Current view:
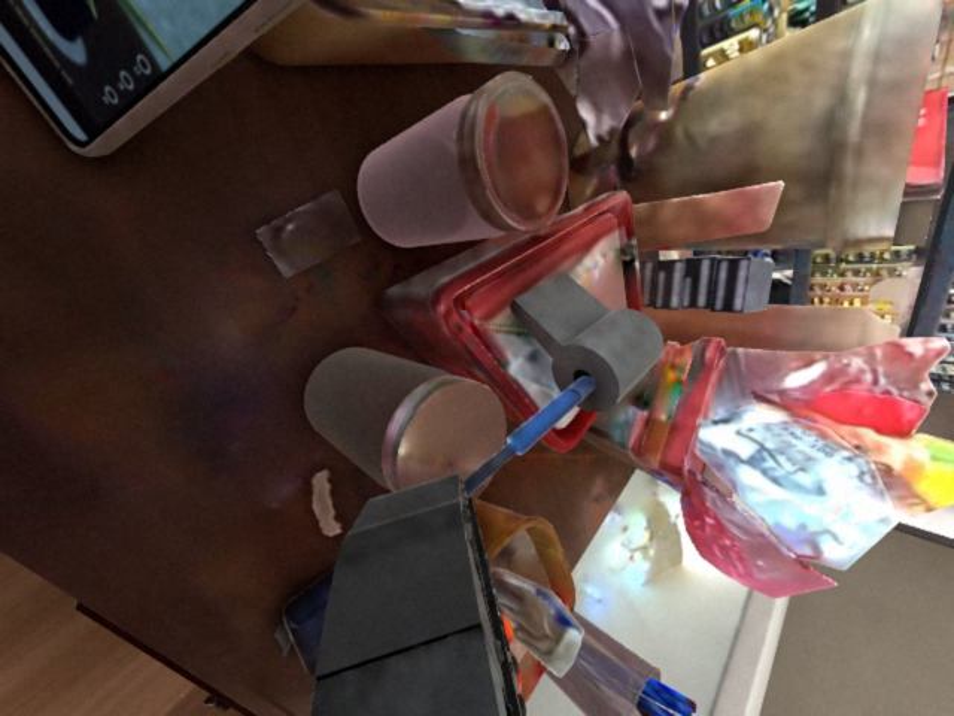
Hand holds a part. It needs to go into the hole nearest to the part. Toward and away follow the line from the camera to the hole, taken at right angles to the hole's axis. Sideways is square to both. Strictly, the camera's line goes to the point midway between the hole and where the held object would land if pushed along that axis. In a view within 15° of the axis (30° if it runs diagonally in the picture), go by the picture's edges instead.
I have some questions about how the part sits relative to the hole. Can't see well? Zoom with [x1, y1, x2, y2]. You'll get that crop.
[520, 340, 670, 490]
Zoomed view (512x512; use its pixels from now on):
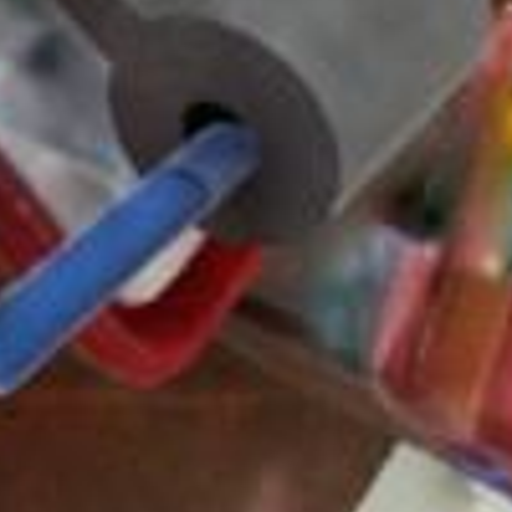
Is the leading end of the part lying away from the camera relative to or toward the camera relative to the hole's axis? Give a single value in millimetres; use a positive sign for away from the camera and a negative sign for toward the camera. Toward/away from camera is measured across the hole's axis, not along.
-3.1
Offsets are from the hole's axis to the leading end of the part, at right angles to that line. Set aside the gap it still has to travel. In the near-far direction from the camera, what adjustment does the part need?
Move it farther from the camera.
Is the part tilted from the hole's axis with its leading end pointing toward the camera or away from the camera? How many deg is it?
Toward, 1°
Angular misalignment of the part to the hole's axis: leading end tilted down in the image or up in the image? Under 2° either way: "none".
none
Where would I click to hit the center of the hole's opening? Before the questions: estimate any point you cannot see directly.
(216, 135)
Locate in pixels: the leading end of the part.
(240, 139)
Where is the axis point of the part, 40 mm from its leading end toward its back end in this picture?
(56, 298)
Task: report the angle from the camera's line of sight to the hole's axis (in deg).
45°
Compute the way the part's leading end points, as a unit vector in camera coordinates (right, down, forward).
[0.72, -0.44, 0.54]
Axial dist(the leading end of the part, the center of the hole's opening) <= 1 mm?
Yes
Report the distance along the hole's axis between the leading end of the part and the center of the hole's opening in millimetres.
0.4 mm
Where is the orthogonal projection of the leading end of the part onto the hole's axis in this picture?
(214, 136)
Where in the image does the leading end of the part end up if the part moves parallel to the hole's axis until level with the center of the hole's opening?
(241, 138)
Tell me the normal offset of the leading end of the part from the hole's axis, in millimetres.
4.0 mm
